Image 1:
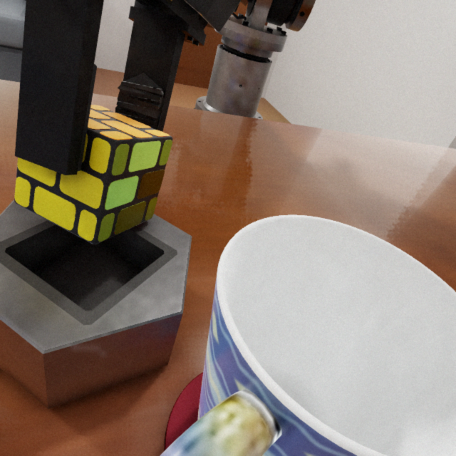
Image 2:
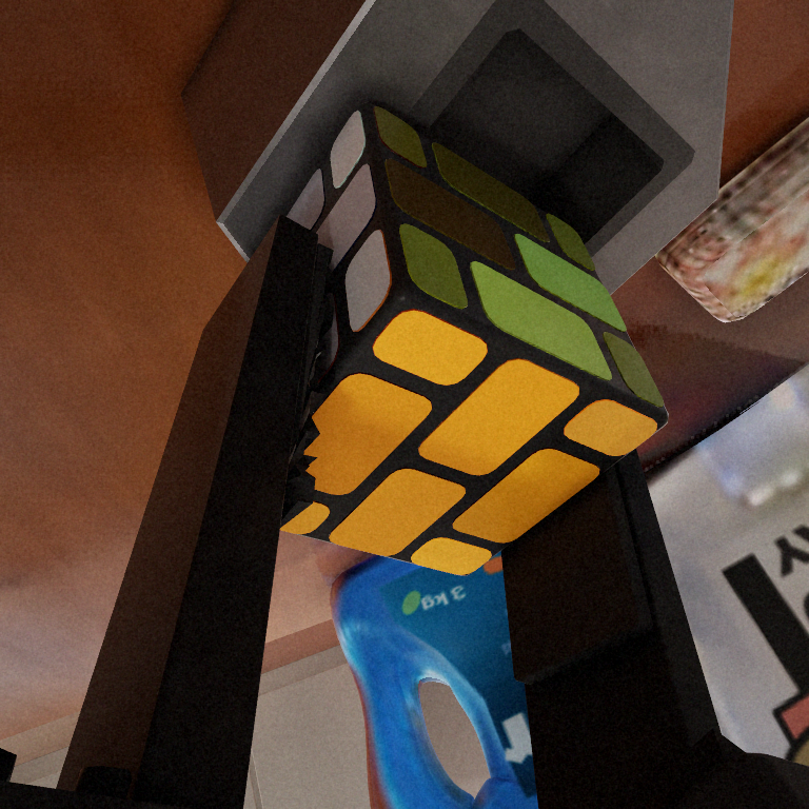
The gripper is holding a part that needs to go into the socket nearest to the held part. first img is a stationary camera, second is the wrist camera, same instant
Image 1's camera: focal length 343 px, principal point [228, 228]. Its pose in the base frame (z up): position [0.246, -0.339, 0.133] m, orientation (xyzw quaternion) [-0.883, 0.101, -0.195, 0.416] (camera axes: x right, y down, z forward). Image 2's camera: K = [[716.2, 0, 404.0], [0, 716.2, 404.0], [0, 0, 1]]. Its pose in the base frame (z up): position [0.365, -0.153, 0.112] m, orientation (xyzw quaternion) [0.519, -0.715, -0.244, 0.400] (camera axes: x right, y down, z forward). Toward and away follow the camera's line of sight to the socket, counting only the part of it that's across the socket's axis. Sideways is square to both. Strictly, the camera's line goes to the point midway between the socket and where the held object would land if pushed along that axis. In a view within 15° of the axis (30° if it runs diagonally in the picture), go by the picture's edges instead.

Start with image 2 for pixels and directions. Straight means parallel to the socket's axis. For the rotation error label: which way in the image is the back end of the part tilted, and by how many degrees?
Left, 7°
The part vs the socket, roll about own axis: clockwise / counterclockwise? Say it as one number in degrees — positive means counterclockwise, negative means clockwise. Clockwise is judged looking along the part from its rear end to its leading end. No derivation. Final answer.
5
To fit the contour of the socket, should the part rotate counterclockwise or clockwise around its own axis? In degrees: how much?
5 degrees clockwise
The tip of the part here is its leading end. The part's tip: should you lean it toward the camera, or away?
toward
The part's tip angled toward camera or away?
away
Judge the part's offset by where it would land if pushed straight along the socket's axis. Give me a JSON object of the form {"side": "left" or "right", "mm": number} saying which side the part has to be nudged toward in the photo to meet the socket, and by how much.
{"side": "right", "mm": 24.2}
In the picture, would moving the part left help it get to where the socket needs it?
No
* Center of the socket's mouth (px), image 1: [90, 251]
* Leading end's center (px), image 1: [89, 211]
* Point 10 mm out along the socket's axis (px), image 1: [91, 236]
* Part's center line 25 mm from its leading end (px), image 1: [96, 170]
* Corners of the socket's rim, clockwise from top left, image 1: [2, 250], [92, 206], [166, 252], [88, 312]
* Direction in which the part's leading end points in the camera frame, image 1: [-0.32, 0.87, 0.38]
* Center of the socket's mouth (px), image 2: [501, 210]
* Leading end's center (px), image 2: [401, 269]
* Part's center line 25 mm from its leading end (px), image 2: [418, 351]
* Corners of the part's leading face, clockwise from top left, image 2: [362, 92], [580, 229], [427, 389], [225, 307]
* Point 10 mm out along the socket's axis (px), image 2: [520, 239]
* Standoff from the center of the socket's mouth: 7.0 mm
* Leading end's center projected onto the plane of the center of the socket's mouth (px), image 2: [390, 247]
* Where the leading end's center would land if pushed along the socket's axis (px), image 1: [88, 221]
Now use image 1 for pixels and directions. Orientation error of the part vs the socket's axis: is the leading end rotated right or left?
Left
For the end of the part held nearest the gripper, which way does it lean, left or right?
right
